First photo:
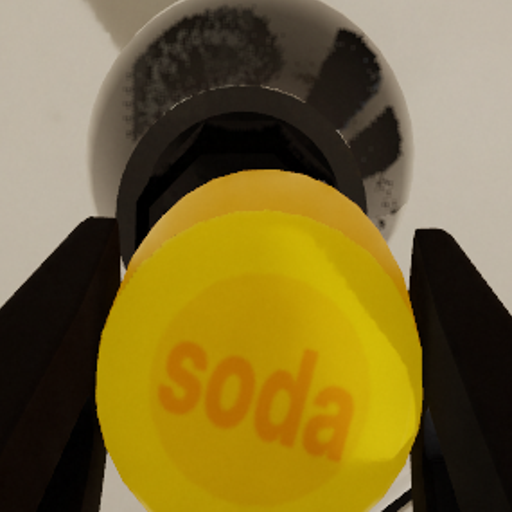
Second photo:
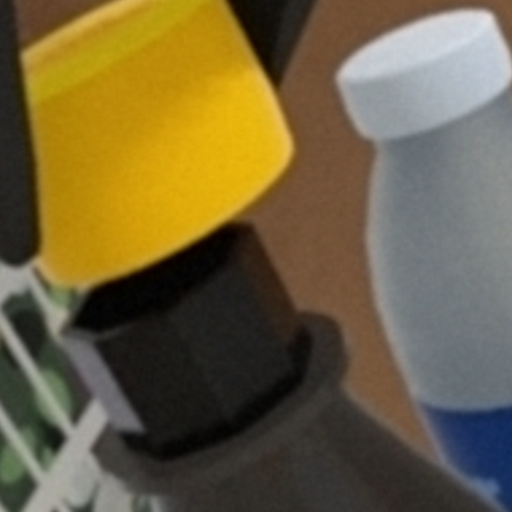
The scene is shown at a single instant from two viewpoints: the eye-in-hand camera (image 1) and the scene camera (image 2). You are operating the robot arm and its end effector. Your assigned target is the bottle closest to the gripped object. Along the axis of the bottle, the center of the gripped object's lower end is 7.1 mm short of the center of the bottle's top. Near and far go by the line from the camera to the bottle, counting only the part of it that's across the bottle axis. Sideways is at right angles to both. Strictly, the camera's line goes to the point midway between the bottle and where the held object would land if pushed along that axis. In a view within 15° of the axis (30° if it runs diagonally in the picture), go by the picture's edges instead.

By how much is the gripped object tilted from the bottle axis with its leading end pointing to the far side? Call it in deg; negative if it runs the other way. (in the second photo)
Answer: 1
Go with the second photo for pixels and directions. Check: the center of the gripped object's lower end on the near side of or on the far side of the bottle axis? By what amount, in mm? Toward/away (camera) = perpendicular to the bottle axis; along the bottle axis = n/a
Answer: near side, 3 mm
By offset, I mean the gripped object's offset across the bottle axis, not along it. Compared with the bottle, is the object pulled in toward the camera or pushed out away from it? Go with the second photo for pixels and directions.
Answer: Pulled in
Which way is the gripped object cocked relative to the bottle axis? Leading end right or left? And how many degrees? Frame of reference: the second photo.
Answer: 0 degrees
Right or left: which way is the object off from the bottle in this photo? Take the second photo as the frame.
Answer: It's off to the right.
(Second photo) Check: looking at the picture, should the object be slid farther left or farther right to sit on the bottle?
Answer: Farther left
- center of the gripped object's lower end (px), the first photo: [264, 312]
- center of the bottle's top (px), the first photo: [237, 245]
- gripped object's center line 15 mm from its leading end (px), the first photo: [260, 368]
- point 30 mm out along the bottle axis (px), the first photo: [224, 339]
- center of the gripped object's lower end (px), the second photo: [166, 205]
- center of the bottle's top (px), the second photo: [154, 277]
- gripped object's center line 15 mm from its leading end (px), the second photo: [96, 74]
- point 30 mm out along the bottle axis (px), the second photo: [17, 23]
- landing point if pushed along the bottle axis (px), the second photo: [197, 264]
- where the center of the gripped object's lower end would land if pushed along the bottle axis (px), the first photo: [265, 291]
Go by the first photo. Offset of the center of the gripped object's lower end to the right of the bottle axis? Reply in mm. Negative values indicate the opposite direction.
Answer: 3
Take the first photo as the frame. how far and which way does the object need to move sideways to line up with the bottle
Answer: 3 mm left
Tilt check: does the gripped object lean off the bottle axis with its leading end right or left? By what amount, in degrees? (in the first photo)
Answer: right, 1 degree
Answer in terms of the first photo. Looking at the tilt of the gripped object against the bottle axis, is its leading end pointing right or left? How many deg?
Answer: right, 1 degree
